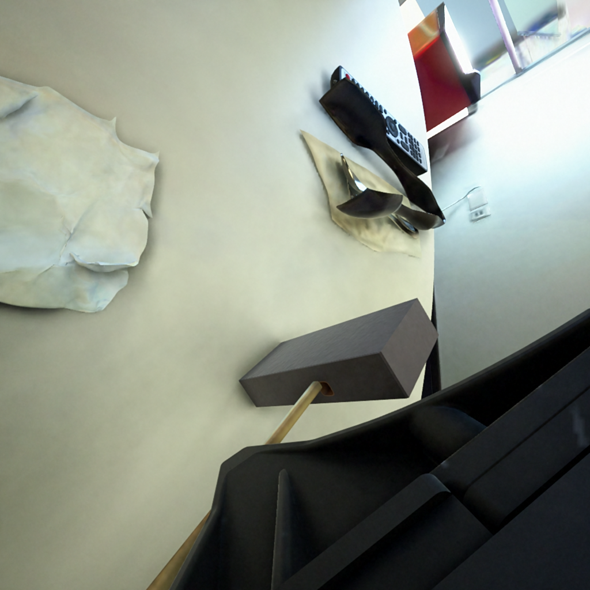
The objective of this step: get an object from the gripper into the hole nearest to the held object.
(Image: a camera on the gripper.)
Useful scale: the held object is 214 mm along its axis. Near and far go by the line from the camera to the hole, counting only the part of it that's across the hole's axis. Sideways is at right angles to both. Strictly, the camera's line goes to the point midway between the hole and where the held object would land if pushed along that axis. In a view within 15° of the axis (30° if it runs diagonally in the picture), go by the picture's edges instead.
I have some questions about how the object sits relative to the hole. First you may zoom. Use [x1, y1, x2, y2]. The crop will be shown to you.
[260, 350, 360, 450]
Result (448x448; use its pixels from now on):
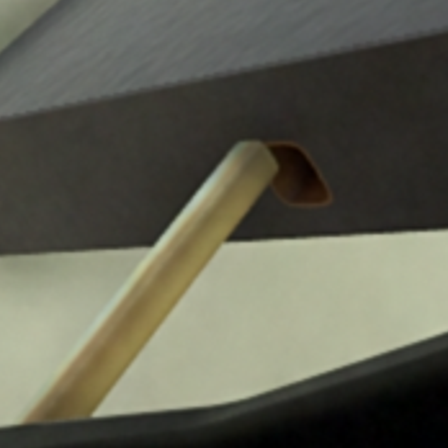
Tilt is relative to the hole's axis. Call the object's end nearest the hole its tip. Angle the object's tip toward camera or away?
away
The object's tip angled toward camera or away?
toward
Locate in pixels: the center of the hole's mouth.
(291, 174)
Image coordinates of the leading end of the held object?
(258, 155)
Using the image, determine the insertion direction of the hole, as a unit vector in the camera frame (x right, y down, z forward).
[0.59, -0.44, 0.68]
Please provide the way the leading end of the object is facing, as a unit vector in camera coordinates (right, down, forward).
[0.59, -0.49, 0.64]
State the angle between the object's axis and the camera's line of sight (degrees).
59.0 degrees
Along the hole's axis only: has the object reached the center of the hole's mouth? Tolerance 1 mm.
Yes
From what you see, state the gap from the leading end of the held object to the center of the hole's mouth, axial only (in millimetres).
0.7 mm
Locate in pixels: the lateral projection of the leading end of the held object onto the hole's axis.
(288, 179)
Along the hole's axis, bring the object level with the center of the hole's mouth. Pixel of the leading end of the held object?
(262, 151)
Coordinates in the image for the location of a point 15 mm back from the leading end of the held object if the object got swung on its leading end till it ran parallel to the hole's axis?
(175, 255)
